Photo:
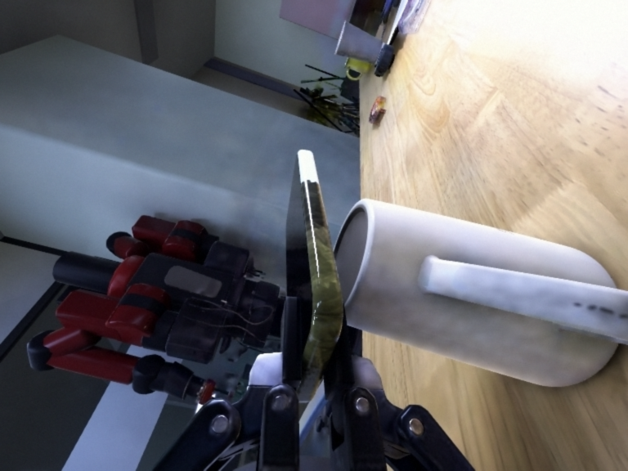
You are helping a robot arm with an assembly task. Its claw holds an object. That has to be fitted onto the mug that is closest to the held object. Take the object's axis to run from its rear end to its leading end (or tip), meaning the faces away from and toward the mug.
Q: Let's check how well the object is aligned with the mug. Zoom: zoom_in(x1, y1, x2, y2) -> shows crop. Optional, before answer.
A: zoom_in(90, 30, 480, 420)
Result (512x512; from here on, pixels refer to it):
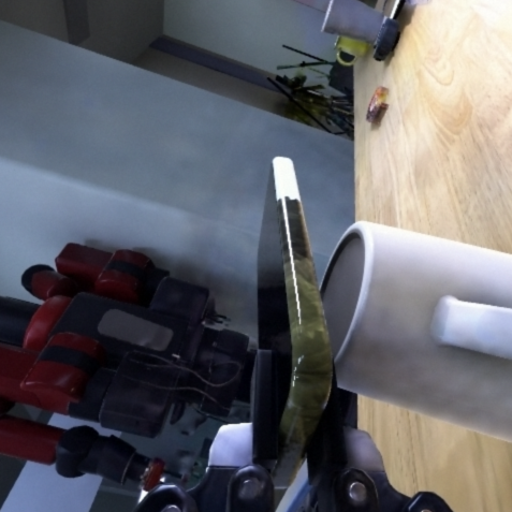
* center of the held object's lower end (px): [293, 289]
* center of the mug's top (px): [334, 298]
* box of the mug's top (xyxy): [308, 220, 368, 379]
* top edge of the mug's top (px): [355, 220]
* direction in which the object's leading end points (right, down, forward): [0.98, 0.09, 0.18]
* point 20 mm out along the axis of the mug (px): [288, 285]
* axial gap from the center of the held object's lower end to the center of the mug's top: 14.9 mm
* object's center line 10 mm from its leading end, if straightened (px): [272, 283]
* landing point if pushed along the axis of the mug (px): [323, 297]

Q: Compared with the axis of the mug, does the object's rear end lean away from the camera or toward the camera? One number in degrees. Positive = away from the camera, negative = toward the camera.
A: -2

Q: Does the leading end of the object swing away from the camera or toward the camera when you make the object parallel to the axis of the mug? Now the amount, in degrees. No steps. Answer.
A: 2 degrees toward

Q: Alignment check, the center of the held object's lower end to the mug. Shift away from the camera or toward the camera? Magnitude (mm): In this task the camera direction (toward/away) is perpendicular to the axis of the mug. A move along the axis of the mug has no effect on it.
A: 18.2 mm toward

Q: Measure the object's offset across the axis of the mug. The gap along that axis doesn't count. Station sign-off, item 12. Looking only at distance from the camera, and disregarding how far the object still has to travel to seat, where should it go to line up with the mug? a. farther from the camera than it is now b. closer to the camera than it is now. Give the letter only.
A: b

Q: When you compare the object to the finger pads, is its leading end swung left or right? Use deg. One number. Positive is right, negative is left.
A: 88

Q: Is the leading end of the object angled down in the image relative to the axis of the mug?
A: no

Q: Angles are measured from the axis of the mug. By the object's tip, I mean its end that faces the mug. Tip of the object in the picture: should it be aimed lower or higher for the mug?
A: lower
